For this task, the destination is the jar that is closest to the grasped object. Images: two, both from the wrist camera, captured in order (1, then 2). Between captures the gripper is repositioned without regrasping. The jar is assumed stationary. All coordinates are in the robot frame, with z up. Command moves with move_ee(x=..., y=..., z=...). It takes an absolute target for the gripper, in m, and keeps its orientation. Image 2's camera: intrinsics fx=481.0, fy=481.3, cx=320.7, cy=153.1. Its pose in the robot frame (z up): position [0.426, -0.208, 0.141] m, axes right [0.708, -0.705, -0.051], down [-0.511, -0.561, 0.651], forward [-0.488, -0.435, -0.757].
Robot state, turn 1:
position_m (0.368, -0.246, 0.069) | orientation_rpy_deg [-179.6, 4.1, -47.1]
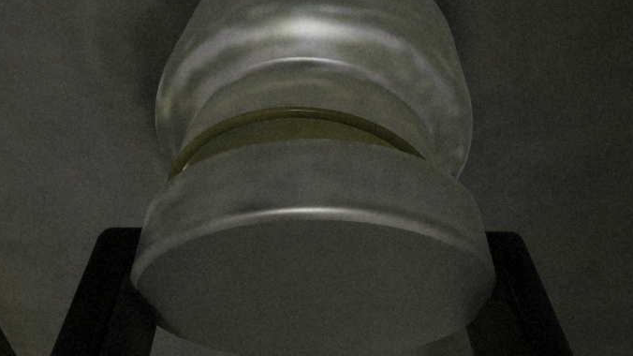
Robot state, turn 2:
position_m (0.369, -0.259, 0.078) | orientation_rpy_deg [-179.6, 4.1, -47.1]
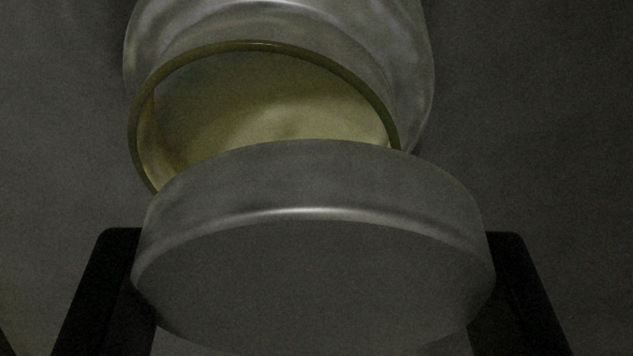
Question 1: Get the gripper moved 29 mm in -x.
move_ee(x=0.340, y=-0.259, z=0.078)
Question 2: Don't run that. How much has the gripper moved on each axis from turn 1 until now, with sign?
(0.001, -0.013, 0.009)
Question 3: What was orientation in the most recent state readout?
[-179.6, 4.1, -47.1]
